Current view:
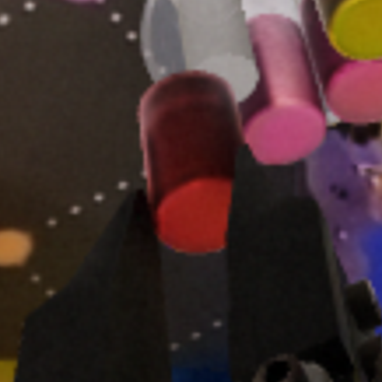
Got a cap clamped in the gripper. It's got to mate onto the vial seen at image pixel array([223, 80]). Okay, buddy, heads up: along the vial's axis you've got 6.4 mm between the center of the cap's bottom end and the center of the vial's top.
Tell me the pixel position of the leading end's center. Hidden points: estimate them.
[187, 106]
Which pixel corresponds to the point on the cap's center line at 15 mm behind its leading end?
[199, 176]
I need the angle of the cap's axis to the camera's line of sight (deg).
47
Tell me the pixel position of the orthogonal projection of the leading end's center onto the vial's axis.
[229, 107]
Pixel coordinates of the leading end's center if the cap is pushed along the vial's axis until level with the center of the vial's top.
[183, 79]
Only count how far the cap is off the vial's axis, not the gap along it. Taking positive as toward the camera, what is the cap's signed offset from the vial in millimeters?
+2.3 mm
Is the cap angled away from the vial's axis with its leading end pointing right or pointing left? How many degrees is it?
1° left
